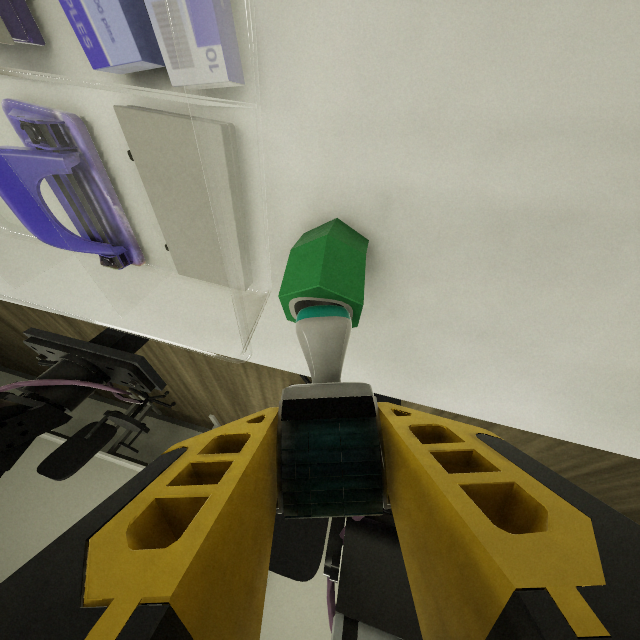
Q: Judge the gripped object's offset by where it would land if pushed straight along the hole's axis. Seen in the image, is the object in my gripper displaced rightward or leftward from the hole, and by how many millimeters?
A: Rightward, 1.0 mm
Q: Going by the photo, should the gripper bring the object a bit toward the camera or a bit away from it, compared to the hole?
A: A bit away from the camera, 5.3 mm.
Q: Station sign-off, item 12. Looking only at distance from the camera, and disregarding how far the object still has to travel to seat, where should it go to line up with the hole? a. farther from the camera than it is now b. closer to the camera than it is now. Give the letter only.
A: a
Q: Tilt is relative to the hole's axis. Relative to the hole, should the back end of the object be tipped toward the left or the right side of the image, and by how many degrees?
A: Toward the left side, 10 degrees
